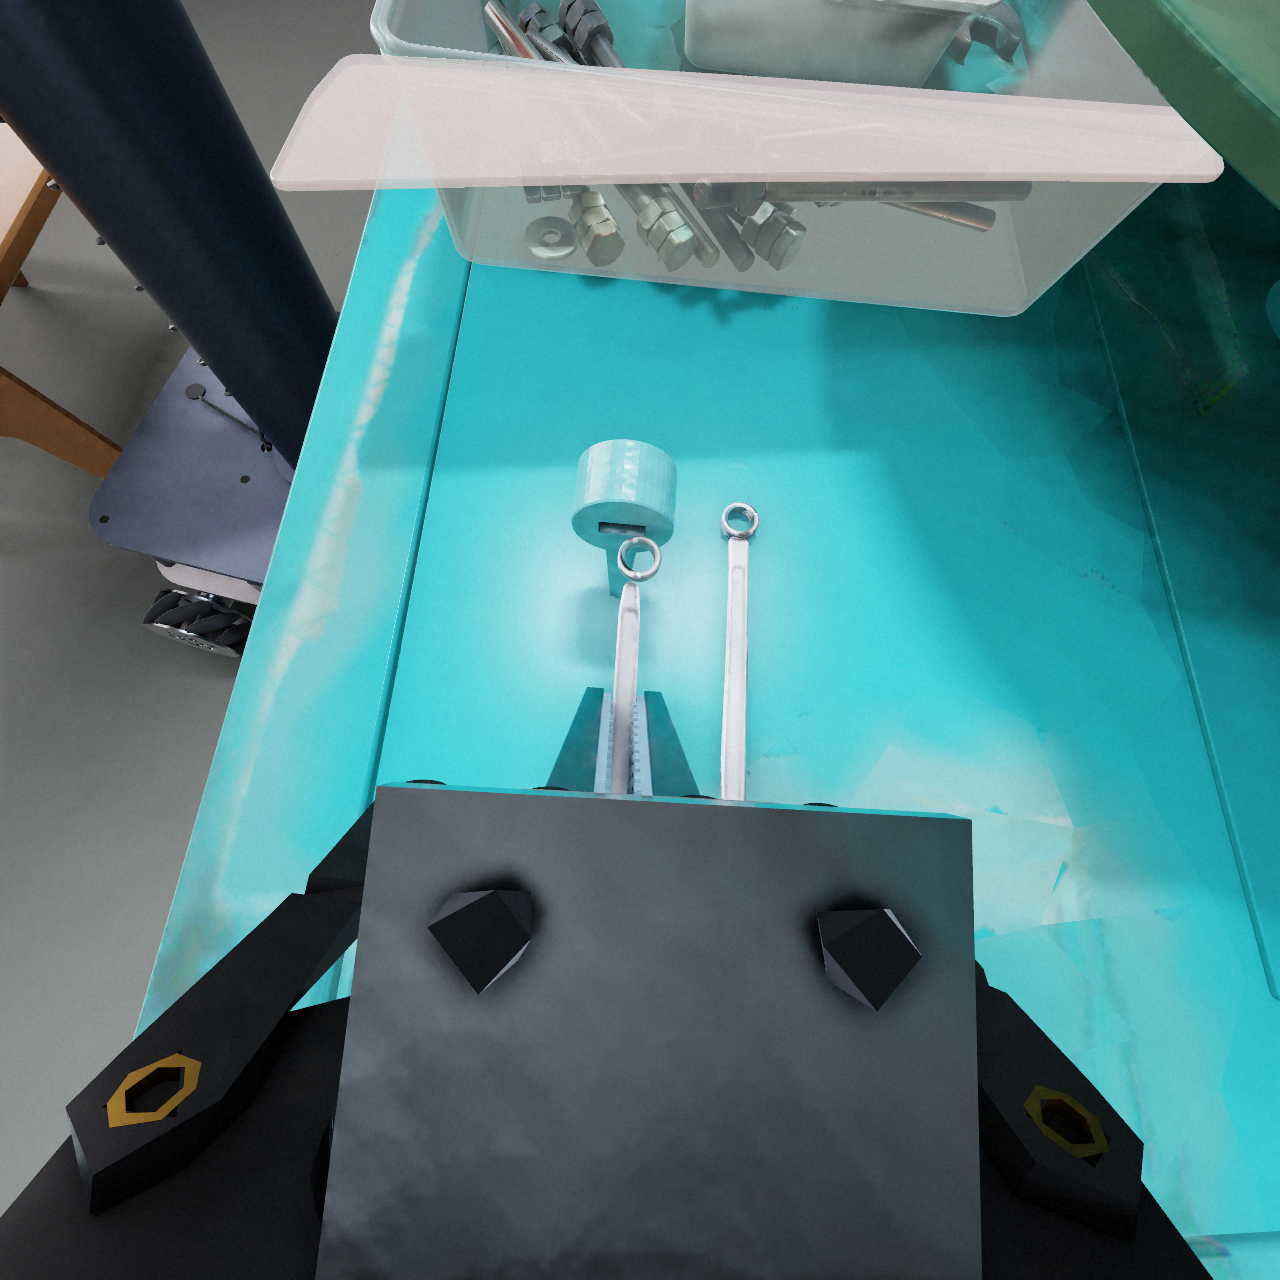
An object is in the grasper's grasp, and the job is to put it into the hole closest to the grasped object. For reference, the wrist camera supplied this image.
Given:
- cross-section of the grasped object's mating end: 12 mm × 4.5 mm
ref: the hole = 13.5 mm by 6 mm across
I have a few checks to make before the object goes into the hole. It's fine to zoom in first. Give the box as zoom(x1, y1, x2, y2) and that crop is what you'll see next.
zoom(510, 500, 720, 710)
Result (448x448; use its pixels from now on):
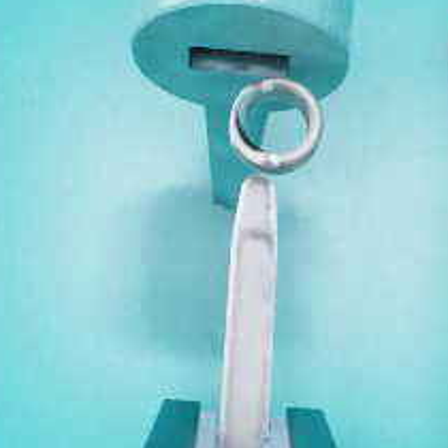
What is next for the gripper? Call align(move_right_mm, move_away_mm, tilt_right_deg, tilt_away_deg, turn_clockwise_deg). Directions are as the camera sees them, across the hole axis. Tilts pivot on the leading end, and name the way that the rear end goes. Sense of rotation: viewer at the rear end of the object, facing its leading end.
align(-5.3, 0.2, -1, -8, -1)
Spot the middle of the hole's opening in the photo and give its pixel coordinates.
(239, 62)
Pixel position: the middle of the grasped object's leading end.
(278, 81)
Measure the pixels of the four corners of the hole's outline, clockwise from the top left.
(188, 45), (292, 55), (289, 78), (188, 68)
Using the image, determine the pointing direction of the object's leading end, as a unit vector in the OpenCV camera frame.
[0.06, -0.98, 0.19]
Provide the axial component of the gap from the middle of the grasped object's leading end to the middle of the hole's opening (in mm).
2.4 mm
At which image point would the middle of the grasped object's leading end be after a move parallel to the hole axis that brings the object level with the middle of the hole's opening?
(280, 65)
